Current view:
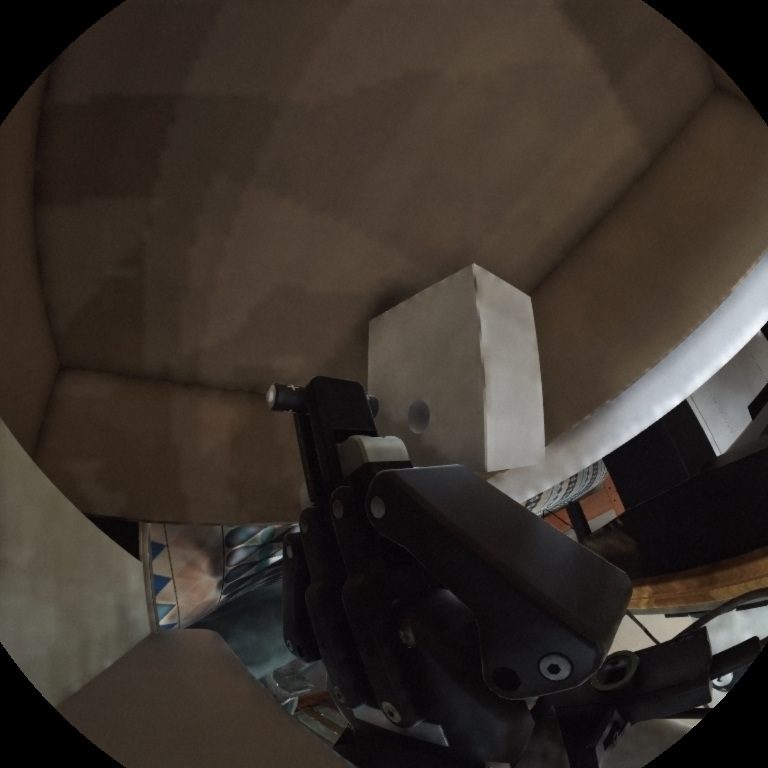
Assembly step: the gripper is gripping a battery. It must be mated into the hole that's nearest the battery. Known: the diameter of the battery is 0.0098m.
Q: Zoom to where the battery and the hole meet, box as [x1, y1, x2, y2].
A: [360, 360, 460, 460]
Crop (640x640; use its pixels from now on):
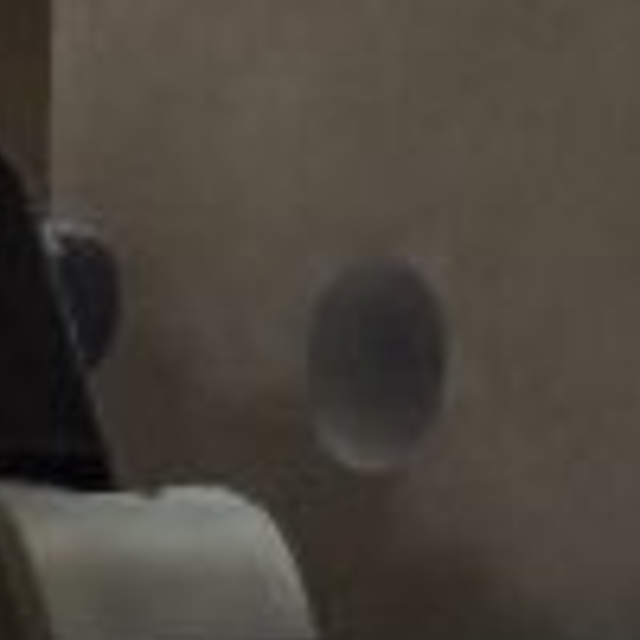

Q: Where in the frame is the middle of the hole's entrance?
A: (372, 362)

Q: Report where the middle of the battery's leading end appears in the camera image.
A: (80, 306)

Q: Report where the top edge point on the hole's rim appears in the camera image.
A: (381, 254)

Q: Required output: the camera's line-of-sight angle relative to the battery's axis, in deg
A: 53°

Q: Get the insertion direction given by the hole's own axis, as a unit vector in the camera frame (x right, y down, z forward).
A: [0.82, 0.12, 0.56]

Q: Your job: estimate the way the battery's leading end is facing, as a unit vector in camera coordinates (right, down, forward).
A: [0.77, 0.13, 0.62]

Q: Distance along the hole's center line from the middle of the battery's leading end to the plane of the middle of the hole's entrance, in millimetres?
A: 13.2 mm

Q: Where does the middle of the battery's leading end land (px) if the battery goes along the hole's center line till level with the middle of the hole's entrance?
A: (247, 321)

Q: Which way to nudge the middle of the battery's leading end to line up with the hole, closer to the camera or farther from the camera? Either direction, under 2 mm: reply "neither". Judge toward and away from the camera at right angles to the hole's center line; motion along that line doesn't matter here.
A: closer

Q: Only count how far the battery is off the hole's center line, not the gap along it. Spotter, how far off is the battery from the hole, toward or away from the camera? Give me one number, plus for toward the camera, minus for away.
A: -13.0 mm

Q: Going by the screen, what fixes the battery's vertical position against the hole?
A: Bring it lower

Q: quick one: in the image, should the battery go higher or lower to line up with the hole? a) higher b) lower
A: b

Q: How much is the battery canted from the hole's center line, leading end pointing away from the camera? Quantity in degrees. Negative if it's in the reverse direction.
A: 5
